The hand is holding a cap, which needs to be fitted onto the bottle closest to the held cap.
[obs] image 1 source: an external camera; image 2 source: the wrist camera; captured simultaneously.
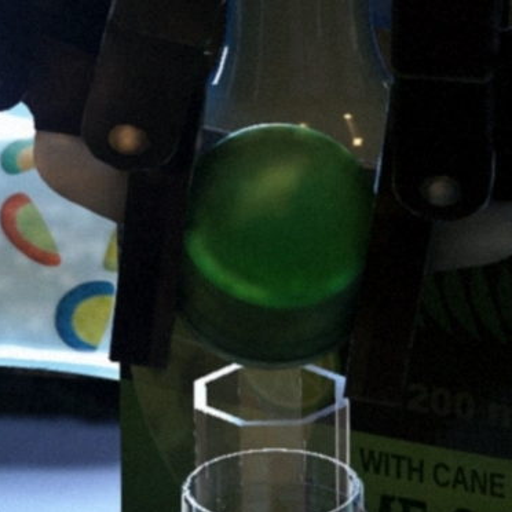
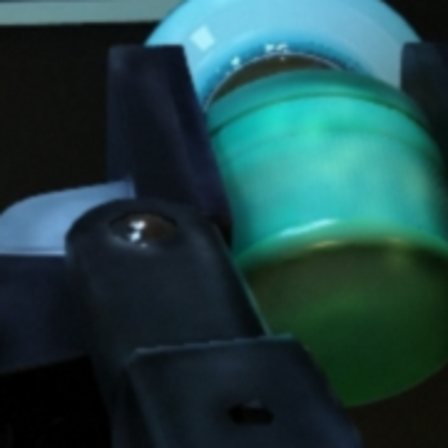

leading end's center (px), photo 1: [270, 278]
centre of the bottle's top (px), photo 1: [270, 392]
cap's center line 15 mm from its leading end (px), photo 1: [277, 228]
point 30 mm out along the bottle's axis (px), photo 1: [267, 173]
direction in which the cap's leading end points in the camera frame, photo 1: [-0.06, 0.39, 0.92]
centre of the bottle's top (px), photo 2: [296, 156]
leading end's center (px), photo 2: [302, 164]
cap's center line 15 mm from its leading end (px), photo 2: [329, 282]
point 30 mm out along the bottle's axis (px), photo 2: [306, 174]
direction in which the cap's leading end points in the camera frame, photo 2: [-0.01, -0.63, 0.77]
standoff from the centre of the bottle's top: 15.8 mm
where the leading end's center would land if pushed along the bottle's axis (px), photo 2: [298, 156]
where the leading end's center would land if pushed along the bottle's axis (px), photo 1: [272, 392]
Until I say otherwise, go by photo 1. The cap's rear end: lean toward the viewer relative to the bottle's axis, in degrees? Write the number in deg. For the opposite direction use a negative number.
42
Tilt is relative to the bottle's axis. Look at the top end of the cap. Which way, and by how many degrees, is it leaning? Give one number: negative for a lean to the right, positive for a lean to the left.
-4°
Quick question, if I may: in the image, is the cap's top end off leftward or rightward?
It is off 4° rightward.
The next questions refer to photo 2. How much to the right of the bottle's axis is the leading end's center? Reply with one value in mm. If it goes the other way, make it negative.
0.2
